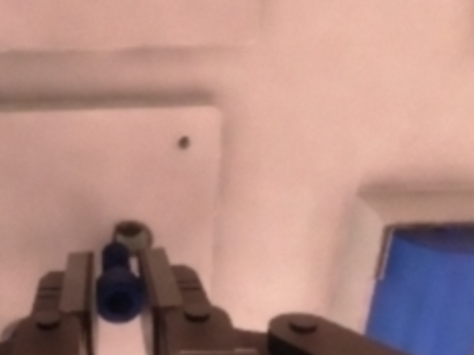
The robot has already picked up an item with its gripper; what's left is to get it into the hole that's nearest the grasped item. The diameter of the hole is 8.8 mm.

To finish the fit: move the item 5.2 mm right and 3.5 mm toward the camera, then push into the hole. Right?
Yes. It's already straight, so go ahead.
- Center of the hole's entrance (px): (131, 239)
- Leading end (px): (115, 253)
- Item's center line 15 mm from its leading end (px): (117, 278)
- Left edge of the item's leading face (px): (101, 254)
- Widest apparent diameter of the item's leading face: 28 px
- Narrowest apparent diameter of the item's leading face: 24 px
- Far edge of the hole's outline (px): (132, 252)
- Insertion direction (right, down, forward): [0.00, -0.46, 0.89]
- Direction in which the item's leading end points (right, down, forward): [0.00, -0.44, 0.90]
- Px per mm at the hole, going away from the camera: 3.0
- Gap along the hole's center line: 1.2 mm
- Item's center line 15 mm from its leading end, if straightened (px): (117, 279)
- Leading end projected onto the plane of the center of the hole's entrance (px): (115, 251)
